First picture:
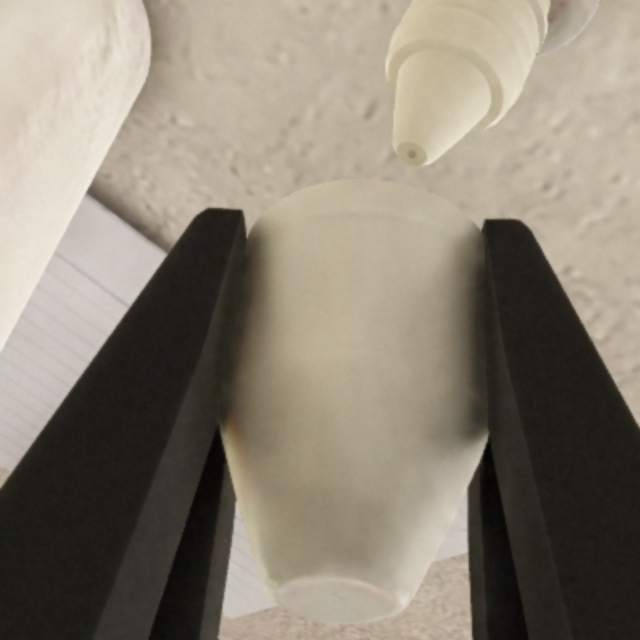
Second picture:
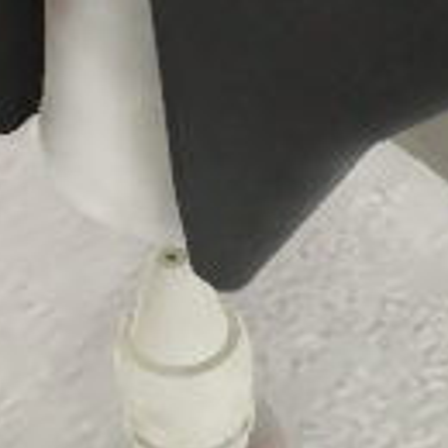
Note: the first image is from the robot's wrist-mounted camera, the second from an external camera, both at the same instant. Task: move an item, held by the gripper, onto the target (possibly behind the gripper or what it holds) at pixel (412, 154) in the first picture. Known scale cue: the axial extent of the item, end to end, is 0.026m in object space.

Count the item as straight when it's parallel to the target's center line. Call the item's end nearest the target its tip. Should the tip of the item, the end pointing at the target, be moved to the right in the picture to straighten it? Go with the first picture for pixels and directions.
Yes
